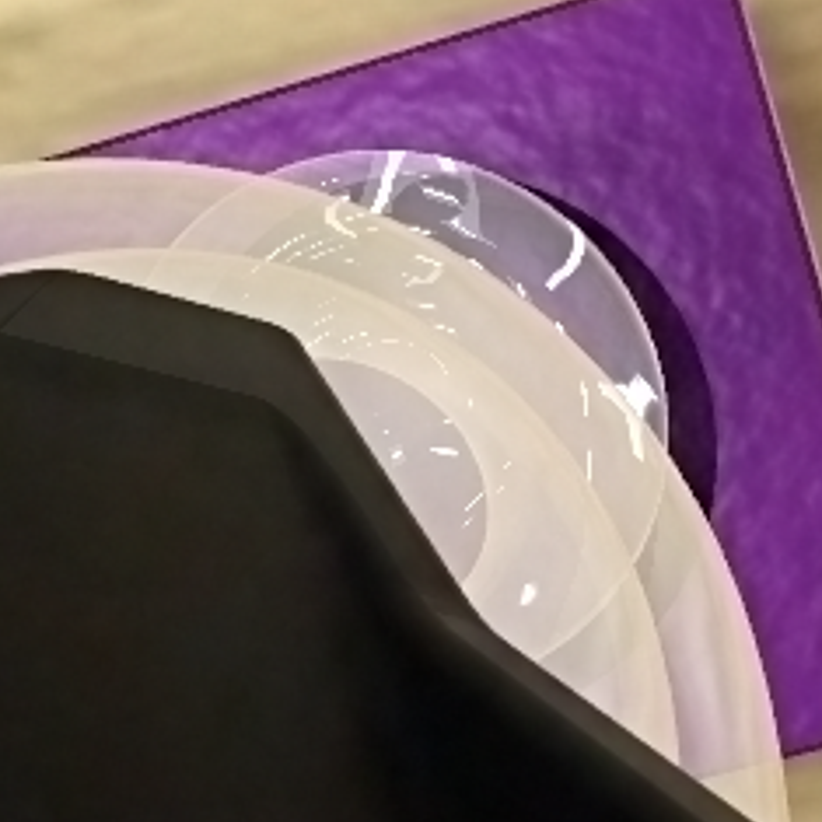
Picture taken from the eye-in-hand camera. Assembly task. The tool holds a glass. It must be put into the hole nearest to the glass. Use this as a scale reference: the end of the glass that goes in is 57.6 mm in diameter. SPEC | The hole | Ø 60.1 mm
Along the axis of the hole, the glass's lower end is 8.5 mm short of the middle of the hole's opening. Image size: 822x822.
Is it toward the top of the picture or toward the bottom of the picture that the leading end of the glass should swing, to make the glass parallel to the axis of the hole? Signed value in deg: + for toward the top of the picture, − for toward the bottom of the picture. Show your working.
Leading end at (392, 421)
10 mm back along its center line: (372, 452)
If it were straight, that would be at (371, 431)
The difference has a component of 20.4 px toward the bottom of the picture
At about 10.09 px/mm, that's 20.4 / 10.09 = 2.0 mm
Its rear end leans asin(2.0 / 10) = 12° that way, so its leading end points toward the top of the picture
=> -12
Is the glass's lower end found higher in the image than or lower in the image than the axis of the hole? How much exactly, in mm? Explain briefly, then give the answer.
Leading end at (392, 421), hole at (438, 449)
Gap along the axis ≈ 8.5 mm
Pushed straight in, it lands at (409, 414)
Its miss has a component of 35.0 px toward the top of the picture
Scale that way ≈ 9.25 px/mm
Offset = 35.0 / 9.25 = 3.8 mm
=> 3.8 mm higher
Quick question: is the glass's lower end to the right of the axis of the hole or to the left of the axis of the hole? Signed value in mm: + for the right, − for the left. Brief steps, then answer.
Leading end at (392, 421), hole at (438, 449)
Gap along the axis ≈ 8.5 mm
Pushed straight in, it lands at (409, 414)
Its miss has a component of 28.1 px to the left
Scale that way ≈ 9.12 px/mm
Offset = 28.1 / 9.12 = 3.1 mm
=> -3.1
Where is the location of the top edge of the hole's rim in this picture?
(437, 170)
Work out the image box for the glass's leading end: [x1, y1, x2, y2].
[125, 149, 667, 678]
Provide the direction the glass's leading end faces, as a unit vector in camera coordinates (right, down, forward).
[0.11, -0.23, 0.97]
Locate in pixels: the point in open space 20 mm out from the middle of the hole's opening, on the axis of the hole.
(398, 472)
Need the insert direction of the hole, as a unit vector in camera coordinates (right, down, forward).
[0.12, -0.03, 0.99]
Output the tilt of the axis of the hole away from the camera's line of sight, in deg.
13
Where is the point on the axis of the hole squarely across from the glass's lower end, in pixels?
(422, 458)
